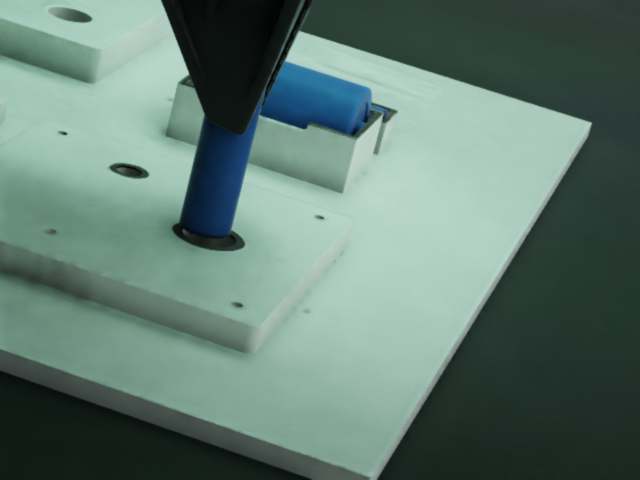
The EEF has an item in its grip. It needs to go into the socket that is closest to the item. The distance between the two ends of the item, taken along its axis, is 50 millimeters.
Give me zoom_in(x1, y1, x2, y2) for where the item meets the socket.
zoom_in(110, 120, 280, 290)
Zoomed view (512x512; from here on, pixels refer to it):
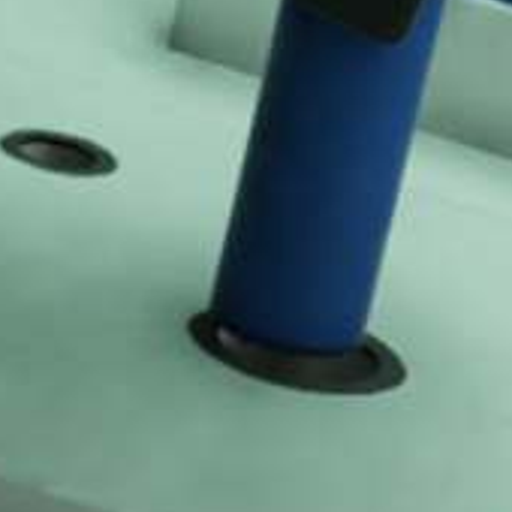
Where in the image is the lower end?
(284, 327)
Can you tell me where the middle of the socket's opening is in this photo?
(299, 348)
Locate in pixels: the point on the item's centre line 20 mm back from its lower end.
(328, 145)
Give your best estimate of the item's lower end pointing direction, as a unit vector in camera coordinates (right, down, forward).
[-0.24, 0.91, 0.35]
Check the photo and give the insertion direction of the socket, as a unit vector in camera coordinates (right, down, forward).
[-0.24, 0.91, 0.35]
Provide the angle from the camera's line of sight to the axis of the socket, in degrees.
69
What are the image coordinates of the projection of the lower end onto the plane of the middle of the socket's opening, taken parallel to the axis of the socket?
(281, 342)
